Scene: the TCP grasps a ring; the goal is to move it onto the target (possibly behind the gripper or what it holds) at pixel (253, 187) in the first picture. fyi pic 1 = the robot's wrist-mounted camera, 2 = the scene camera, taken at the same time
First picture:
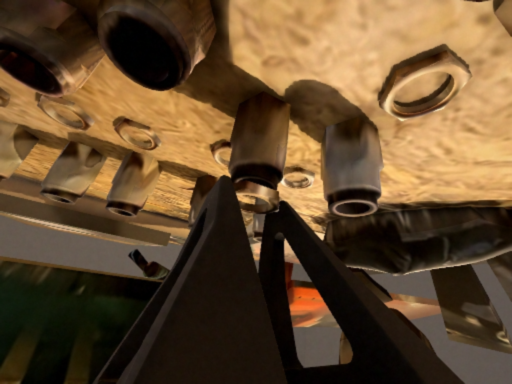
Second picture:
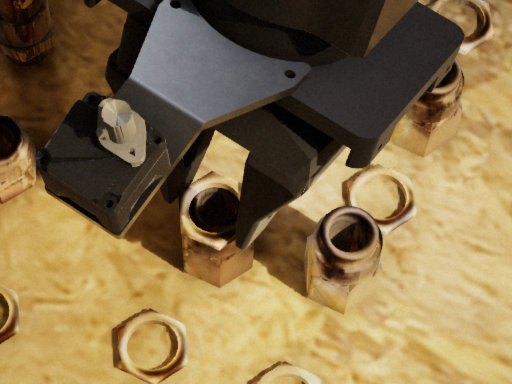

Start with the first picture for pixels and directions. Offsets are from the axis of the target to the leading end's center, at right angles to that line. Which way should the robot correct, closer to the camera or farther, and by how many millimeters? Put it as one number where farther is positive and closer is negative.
-4 mm

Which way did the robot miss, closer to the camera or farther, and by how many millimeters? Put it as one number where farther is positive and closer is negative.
+4 mm
